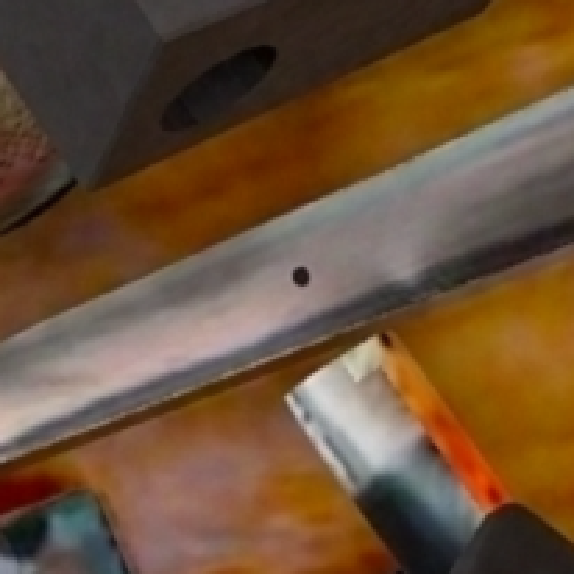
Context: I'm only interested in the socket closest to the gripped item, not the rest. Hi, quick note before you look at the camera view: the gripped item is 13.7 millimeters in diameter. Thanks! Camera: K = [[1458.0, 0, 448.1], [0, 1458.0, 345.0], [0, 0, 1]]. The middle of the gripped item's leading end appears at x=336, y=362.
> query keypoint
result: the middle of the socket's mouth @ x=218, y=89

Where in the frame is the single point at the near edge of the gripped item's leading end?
x=331, y=357
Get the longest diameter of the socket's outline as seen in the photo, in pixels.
139 px
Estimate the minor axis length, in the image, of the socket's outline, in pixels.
42 px
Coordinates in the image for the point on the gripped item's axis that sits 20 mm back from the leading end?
x=446, y=522
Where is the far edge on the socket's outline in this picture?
x=229, y=106
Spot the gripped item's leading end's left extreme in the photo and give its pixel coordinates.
x=282, y=399
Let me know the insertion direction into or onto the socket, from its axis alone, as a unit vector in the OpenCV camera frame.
[-0.57, -0.82, 0.07]
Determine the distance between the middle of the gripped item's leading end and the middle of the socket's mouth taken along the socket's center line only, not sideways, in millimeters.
29.5 mm
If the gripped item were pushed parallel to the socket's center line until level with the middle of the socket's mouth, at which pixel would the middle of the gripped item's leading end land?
x=177, y=133
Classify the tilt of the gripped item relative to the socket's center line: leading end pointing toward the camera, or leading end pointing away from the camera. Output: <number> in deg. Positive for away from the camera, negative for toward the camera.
+1
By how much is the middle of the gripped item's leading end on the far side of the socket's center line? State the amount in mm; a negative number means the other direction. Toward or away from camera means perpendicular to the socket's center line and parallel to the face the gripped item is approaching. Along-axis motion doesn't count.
+4.5
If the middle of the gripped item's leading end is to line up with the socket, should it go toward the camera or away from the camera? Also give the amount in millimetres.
toward, 4.5 mm
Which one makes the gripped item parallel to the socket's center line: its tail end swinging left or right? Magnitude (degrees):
0°
